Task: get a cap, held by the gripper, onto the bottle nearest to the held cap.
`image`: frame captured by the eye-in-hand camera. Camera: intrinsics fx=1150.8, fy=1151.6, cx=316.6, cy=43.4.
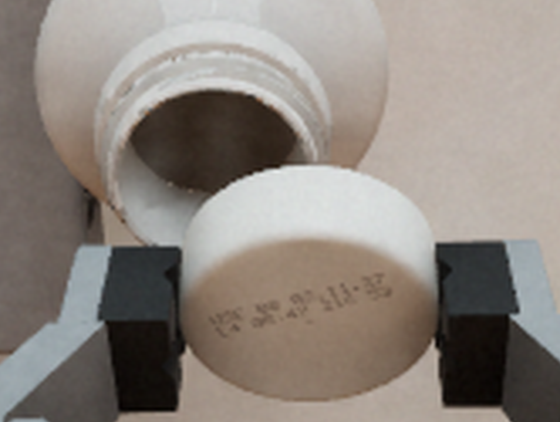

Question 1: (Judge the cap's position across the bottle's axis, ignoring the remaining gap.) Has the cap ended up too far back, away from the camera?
Yes

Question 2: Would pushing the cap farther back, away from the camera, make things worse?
Yes

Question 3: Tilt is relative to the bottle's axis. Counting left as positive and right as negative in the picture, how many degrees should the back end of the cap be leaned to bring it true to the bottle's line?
-5°

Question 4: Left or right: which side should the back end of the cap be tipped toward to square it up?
Right

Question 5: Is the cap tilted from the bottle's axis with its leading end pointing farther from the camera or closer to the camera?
closer

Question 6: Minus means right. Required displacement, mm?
14.0 mm

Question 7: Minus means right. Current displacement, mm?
-14.0 mm
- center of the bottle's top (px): [213, 179]
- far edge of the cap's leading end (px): [314, 341]
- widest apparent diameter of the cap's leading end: 253 px
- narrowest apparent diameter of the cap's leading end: 177 px
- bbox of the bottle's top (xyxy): [106, 81, 318, 270]
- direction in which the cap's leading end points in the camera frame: [-0.01, -0.59, 0.81]
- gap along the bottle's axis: 9.9 mm
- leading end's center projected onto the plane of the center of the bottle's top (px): [304, 225]
